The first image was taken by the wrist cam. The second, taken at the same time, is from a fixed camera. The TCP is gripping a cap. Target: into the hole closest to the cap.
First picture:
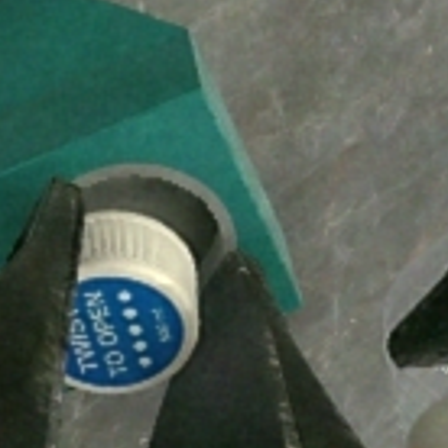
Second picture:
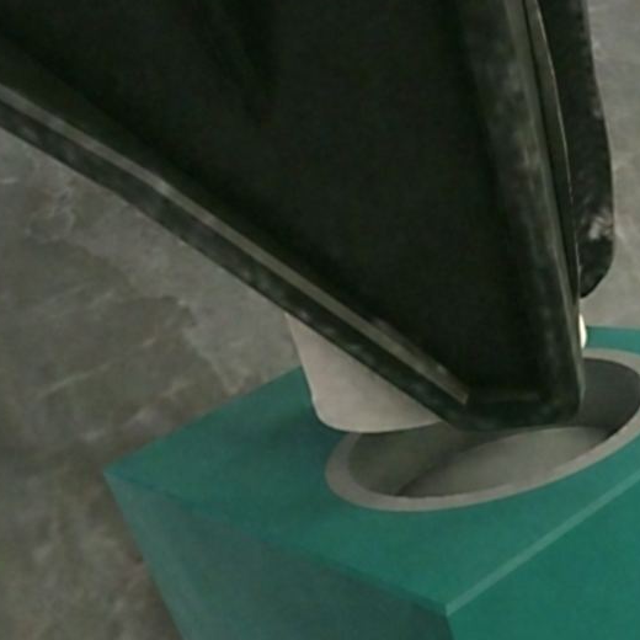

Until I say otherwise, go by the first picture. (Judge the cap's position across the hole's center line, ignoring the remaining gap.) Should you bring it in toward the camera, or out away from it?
In toward the camera
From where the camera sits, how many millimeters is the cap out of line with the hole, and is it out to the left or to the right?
4 mm, to the left
